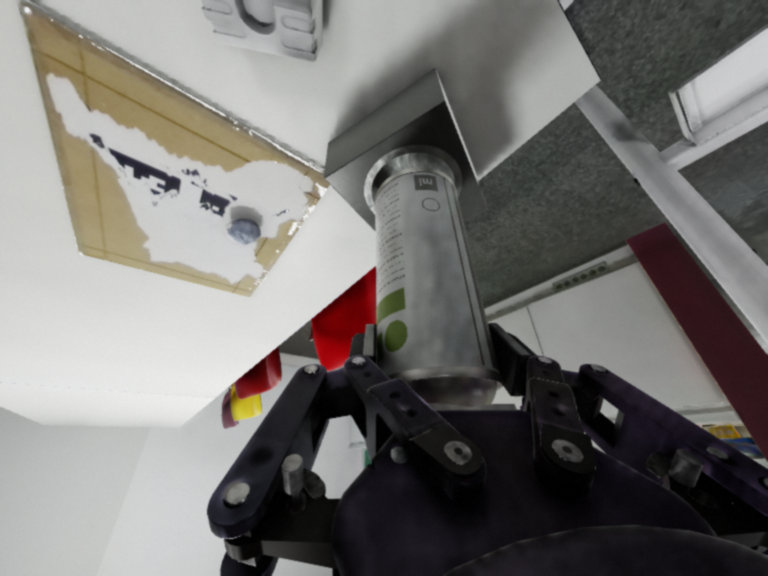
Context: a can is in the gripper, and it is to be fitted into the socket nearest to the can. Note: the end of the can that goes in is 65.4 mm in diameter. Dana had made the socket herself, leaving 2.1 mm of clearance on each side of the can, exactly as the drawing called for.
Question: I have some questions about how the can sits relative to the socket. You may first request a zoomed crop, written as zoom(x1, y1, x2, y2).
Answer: zoom(170, 0, 600, 430)
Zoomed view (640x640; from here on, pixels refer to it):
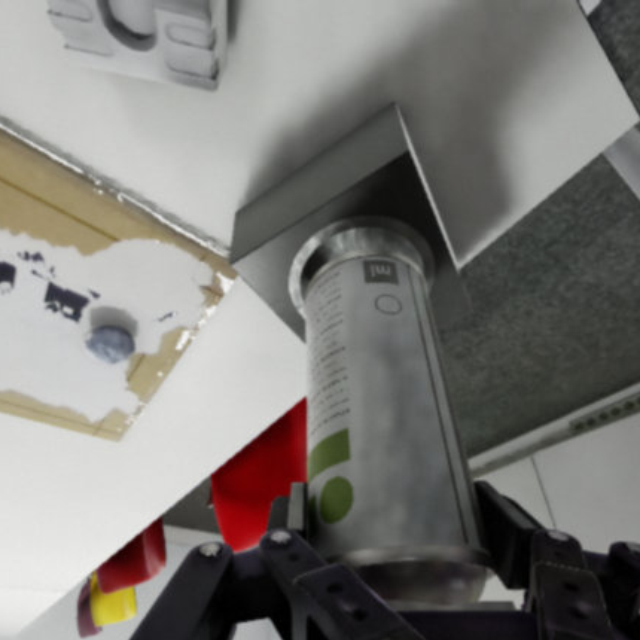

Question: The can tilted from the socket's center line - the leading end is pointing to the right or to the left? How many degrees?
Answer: 0 degrees

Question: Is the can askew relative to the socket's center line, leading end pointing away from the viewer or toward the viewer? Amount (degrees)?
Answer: 0 degrees

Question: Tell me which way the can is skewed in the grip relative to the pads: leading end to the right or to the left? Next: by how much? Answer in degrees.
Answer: 1 degree left

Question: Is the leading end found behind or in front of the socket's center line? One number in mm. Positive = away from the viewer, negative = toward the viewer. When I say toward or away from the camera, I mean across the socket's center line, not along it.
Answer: -3.3

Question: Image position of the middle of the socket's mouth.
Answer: (361, 285)

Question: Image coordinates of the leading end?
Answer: (365, 303)

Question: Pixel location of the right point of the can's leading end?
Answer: (427, 292)

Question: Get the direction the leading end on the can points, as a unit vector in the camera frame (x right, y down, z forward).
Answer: [-0.02, -0.85, 0.52]

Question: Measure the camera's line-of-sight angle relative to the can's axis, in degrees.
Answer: 42

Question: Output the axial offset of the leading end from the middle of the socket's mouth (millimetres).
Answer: 18.6

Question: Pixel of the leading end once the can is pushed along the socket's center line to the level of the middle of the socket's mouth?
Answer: (362, 280)

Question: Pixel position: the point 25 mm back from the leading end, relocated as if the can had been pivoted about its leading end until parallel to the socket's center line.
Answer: (369, 337)

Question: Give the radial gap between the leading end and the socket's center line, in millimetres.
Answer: 3.4
